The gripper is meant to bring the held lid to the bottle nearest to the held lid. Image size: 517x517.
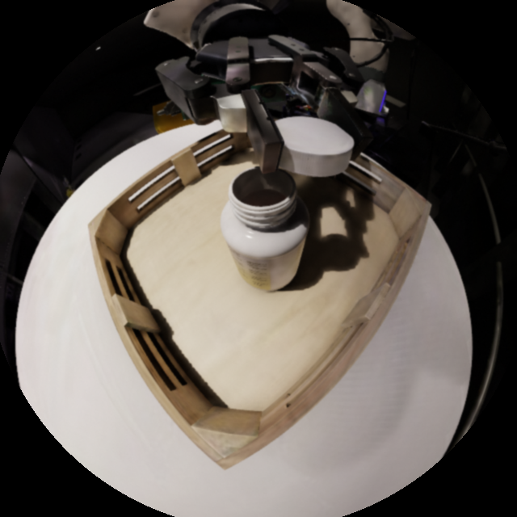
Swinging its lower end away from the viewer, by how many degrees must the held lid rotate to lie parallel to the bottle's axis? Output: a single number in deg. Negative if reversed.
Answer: -1
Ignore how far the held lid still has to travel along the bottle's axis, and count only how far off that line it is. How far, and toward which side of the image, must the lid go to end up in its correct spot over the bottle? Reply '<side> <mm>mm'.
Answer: left 22mm
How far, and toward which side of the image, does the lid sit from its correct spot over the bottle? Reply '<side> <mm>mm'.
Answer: right 22mm
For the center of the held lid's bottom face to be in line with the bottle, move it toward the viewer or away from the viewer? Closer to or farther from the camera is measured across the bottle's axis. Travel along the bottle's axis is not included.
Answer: toward
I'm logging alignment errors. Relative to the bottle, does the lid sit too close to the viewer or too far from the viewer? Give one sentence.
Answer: It sits too far from the viewer.
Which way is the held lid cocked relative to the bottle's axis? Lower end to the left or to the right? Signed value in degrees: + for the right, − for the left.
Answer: 0
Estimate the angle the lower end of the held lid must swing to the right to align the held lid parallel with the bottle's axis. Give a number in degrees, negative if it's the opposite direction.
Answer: 0
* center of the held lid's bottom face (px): (308, 151)
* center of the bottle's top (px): (262, 184)
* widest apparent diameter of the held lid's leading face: 83 px
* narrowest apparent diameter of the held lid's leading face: 41 px
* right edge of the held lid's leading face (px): (348, 157)
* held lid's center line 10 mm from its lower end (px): (310, 134)
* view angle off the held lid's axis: 59 degrees
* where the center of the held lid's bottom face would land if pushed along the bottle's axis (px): (305, 176)
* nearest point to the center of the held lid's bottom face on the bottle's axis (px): (260, 158)
